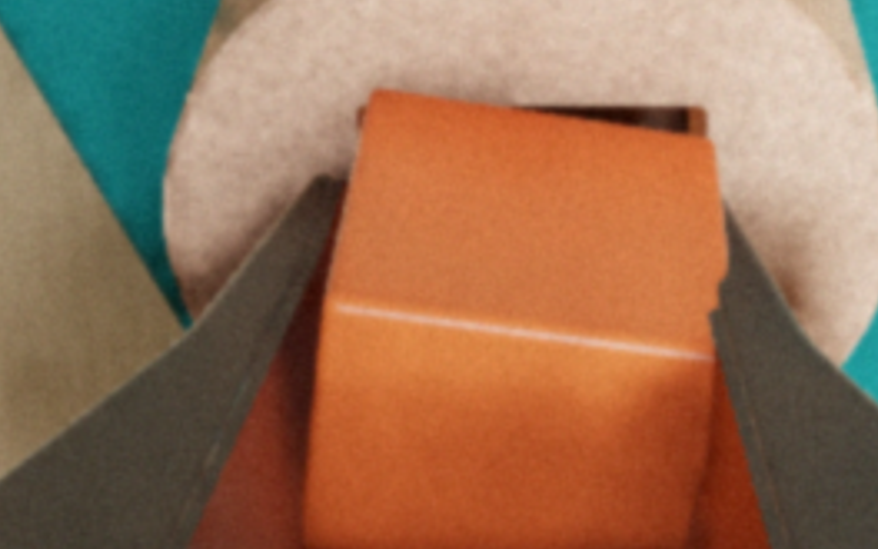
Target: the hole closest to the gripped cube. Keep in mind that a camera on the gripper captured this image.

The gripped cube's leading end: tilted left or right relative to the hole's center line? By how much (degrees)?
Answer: 1° right
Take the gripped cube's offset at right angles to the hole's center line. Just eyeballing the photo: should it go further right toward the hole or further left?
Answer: It should go further right.
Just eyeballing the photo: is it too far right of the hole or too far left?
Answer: It's too far left.
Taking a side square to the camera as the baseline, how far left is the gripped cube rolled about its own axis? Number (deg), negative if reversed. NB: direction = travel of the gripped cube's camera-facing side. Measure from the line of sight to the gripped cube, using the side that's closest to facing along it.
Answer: -6
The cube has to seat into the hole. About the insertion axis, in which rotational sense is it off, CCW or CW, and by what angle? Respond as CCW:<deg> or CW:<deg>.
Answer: CW:9
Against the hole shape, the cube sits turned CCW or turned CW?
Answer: CW
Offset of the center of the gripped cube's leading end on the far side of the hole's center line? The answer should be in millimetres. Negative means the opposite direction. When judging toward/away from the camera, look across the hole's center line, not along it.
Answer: -1.5
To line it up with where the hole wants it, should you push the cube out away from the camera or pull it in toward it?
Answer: Push out
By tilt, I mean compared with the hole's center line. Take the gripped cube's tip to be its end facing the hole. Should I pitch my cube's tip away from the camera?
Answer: No.
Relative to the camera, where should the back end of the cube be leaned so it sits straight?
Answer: Away from the camera
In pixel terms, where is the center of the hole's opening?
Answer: (533, 247)
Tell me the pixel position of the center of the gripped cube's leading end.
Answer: (518, 250)
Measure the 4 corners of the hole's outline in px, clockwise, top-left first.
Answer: (355, 104), (708, 106), (691, 373), (376, 373)
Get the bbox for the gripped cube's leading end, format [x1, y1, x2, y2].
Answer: [335, 81, 717, 399]
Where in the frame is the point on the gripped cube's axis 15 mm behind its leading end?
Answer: (511, 360)
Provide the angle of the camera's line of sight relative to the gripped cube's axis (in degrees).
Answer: 36
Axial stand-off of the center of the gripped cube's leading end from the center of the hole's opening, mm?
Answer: 2.5 mm
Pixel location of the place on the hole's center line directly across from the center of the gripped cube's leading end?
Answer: (533, 264)
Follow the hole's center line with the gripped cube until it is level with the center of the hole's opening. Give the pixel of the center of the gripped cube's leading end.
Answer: (519, 233)
